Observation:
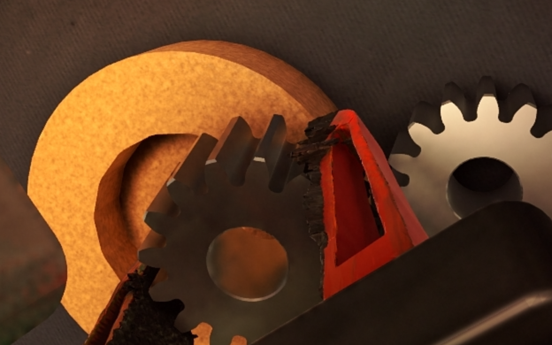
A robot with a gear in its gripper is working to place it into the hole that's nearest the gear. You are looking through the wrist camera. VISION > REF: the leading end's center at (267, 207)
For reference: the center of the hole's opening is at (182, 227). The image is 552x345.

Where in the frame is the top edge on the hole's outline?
(180, 132)
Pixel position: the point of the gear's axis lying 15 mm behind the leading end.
(256, 239)
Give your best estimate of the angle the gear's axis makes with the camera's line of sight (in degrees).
26.2
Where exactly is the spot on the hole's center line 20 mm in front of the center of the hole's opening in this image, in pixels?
(151, 257)
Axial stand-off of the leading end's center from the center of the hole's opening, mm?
14.7 mm
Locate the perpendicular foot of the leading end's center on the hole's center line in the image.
(160, 249)
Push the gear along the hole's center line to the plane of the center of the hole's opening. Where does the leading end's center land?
(282, 187)
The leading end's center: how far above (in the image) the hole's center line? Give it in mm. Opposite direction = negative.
+12.3
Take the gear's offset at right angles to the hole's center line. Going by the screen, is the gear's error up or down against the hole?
The error is up on the screen.
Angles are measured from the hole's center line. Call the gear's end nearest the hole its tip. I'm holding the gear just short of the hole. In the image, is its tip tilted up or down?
Up
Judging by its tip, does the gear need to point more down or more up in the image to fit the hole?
down
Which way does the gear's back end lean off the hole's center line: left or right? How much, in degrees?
5.8° right
